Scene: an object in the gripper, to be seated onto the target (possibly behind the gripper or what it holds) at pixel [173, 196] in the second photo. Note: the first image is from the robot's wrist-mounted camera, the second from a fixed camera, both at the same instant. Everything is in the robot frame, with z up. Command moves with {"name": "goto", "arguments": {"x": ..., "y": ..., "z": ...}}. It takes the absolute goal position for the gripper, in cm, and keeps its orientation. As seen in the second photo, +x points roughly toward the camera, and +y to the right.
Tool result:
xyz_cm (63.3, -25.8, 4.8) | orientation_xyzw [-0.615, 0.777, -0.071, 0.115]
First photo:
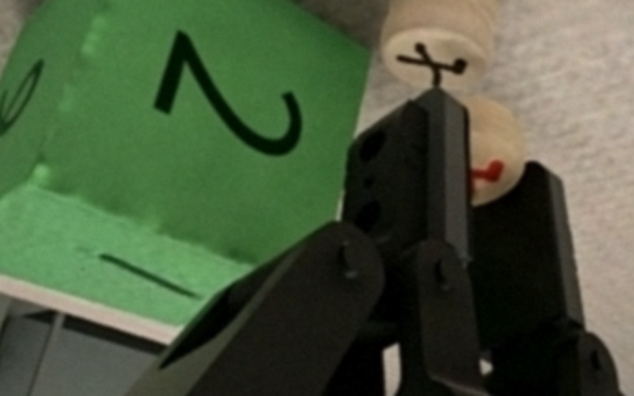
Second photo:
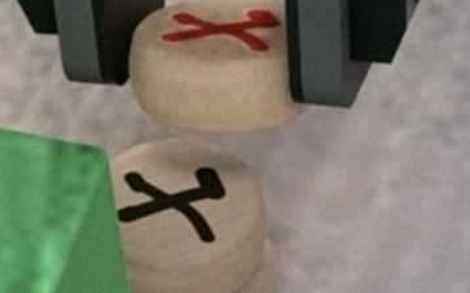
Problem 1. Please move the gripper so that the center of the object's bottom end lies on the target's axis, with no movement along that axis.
{"name": "goto", "arguments": {"x": 63.5, "y": -26.6, "z": 4.8}}
